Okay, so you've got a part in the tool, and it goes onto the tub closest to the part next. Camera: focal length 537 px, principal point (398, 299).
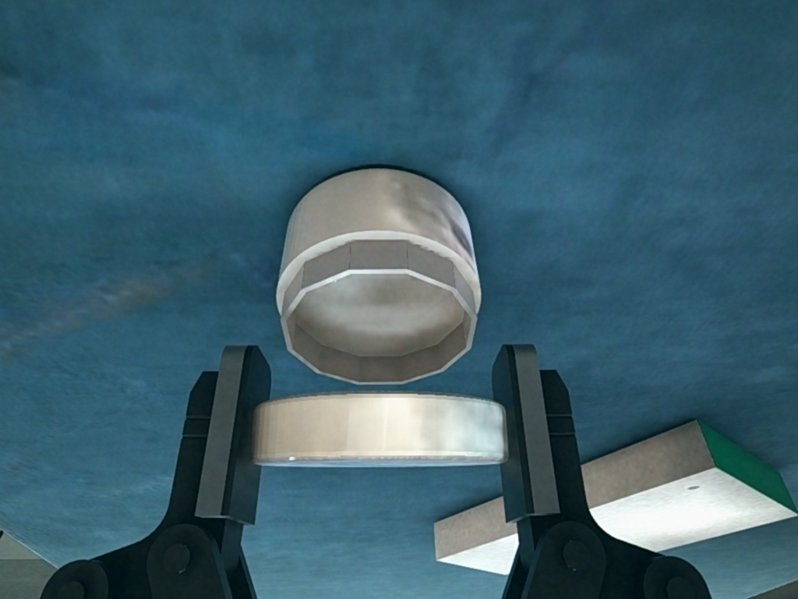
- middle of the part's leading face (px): (380, 409)
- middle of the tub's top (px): (379, 334)
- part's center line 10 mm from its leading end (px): (380, 452)
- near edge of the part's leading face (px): (380, 389)
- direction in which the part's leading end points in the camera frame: [-0.01, -0.95, 0.32]
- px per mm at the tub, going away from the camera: 2.2
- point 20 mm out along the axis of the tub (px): (379, 401)
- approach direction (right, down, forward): [-0.03, -0.77, 0.64]
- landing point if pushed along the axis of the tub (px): (380, 333)
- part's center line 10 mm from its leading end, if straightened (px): (380, 448)
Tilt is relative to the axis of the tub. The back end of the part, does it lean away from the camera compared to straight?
Yes
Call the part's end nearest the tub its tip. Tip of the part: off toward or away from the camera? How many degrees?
Toward, 21°
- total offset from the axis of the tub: 0.8 mm
